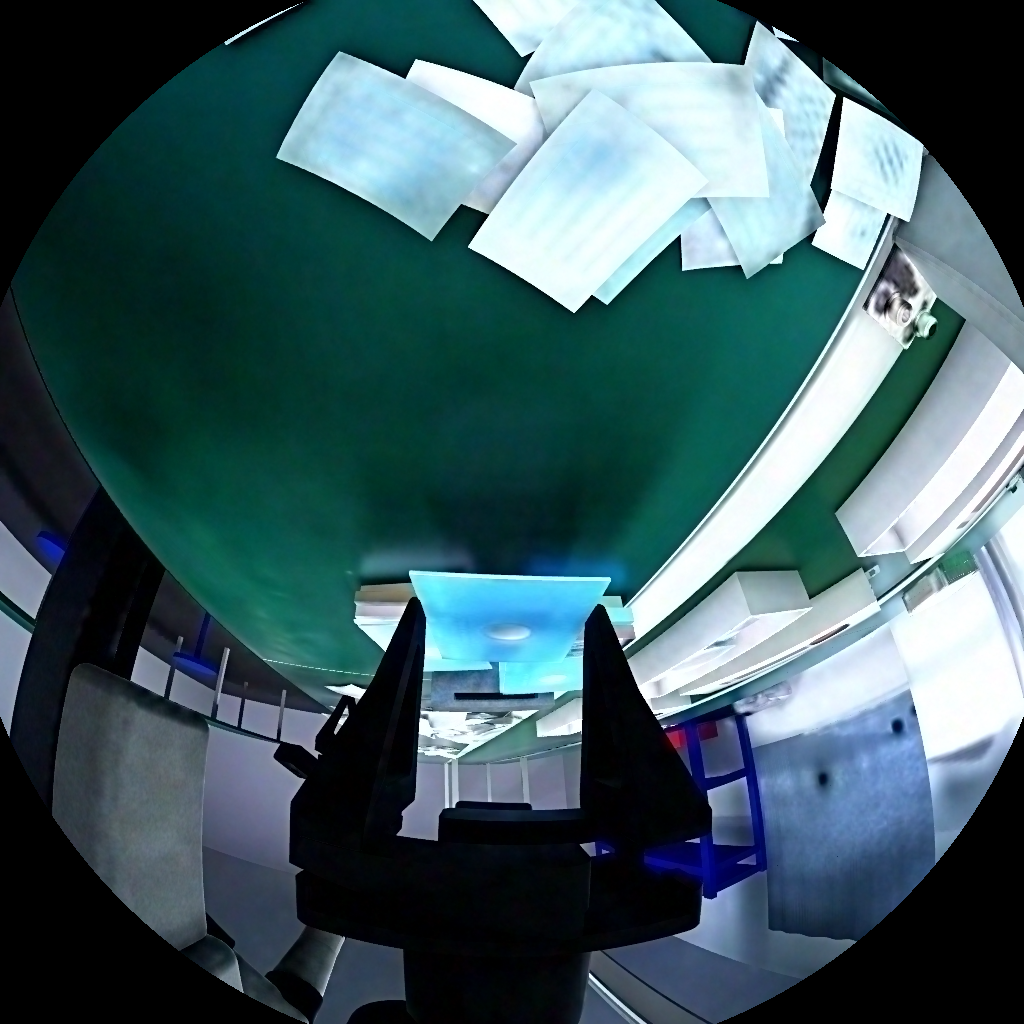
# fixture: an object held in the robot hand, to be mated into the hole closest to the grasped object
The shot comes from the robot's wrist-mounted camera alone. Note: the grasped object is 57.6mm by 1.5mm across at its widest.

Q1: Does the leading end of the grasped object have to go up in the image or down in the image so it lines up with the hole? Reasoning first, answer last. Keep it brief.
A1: Leading end at [502, 660], hole at [496, 696]
Gap along the axis ≈ 102.0 mm
Pushed straight in, it lands at [493, 699]
Its miss has a component of 3.8 px down in the image
Scale that way ≈ 1.31 px/mm
Offset = 3.8 / 1.31 = 2.9 mm
=> up
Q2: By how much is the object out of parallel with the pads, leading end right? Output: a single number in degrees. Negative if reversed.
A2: 1
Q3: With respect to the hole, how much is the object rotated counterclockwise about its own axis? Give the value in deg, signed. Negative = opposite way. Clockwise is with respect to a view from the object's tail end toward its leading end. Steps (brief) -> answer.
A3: Across its leading end, its midline runs from [442, 657] to [561, 661]
Matched to the hole, that would run from [442, 661] to [561, 658]
So it's rolled about 4° clockwise
=> -4
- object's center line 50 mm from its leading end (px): [505, 624]
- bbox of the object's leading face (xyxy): [442, 657, 561, 663]
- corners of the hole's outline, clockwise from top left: [453, 692], [537, 691], [538, 698], [453, 699]
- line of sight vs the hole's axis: 12°
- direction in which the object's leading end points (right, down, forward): [-0.05, 0.62, 0.79]
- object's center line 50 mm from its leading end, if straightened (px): [510, 621]
